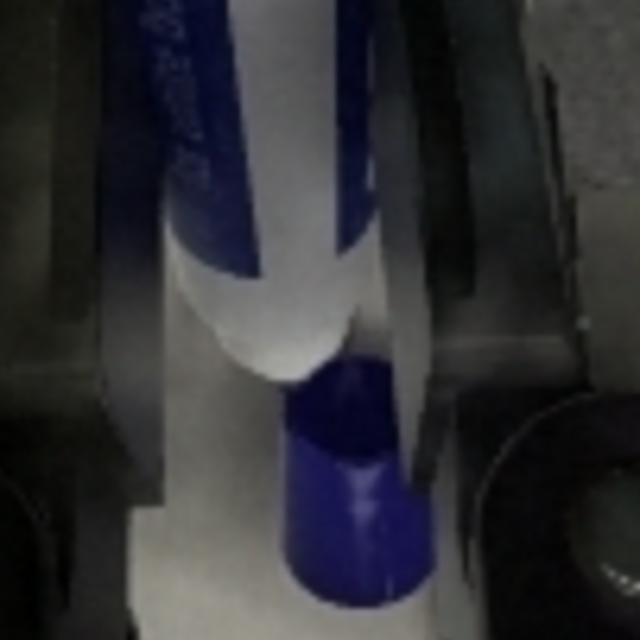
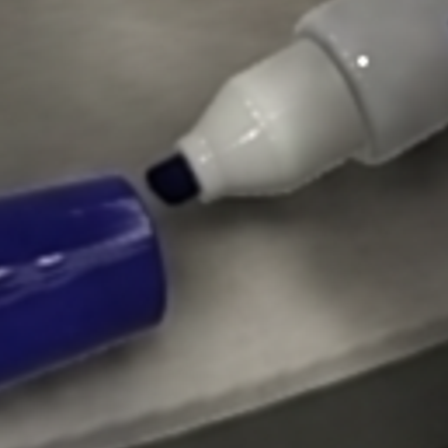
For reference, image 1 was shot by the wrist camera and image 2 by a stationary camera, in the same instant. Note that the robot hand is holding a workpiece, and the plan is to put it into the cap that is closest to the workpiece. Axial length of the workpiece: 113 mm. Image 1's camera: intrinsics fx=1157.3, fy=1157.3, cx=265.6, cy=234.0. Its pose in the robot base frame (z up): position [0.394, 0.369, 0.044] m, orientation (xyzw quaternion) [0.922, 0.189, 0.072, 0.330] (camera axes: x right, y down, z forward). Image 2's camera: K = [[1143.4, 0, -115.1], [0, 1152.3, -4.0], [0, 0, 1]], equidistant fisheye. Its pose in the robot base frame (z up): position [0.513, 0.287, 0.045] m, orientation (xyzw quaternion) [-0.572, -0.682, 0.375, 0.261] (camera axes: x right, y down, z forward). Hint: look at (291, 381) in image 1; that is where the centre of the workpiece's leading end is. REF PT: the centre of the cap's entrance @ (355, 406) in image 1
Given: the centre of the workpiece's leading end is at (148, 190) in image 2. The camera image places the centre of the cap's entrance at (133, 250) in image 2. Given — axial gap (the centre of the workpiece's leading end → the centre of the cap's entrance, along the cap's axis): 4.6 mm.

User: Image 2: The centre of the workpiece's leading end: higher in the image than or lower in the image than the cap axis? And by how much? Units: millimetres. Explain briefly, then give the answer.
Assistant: Leading end at (148, 190), cap at (133, 250)
Gap along the axis ≈ 4.6 mm
Pushed straight in, it lands at (106, 202)
Its miss has a component of 53.8 px toward the top of the picture
Scale that way ≈ 10.29 px/mm
Offset = 53.8 / 10.29 = 5.2 mm
Answer: Higher, 5.2 mm
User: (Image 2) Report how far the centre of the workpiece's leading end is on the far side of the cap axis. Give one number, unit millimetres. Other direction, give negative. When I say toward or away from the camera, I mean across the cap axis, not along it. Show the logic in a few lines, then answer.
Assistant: Image 2: leading end at (148, 190), cap at (133, 250)
Image 1: leading end at (291, 381), cap at (355, 406)
Let g be the gap along the axis, d the offset away from image 2's camera, and s the offset downward in image 2
s ≈ -5.2 mm
In image 2 it looks 3.1 mm out along the axis: 0.95 g - 0.32 d - 0.01 s = 3.1
In image 1 it looks 2.7 mm out along the axis: 0.67 g + 0.55 d + 0.5 s = 2.7
Solving: g = 4.6 mm, d = 4.1 mm
Answer: 4.1
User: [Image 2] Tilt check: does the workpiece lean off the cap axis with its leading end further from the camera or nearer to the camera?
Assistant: Further
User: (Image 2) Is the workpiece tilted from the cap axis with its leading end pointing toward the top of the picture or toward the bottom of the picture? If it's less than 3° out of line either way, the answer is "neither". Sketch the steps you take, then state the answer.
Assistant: Leading end at (148, 190)
30 mm back along its center line: (397, 53)
If it were straight, that would be at (390, 116)
The difference has a component of 53.7 px toward the top of the picture
At about 9.38 px/mm, that's 53.7 / 9.38 = 5.7 mm
Its back end leans asin(5.7 / 30) = 11° that way, so its leading end points toward the bottom of the picture
Answer: Down
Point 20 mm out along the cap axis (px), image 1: (352, 262)
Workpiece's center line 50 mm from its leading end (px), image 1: (259, 51)
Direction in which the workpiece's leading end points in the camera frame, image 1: [0.06, 0.54, 0.84]
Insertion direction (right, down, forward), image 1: [0.07, 0.77, 0.63]
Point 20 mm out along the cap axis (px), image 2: (310, 194)
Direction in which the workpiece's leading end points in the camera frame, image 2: [-0.90, 0.44, 0.02]
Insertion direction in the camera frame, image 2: [-0.96, 0.21, -0.17]
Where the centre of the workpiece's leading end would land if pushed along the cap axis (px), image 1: (293, 411)
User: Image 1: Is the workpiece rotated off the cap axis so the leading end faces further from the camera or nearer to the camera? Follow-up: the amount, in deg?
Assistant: Further, 18°
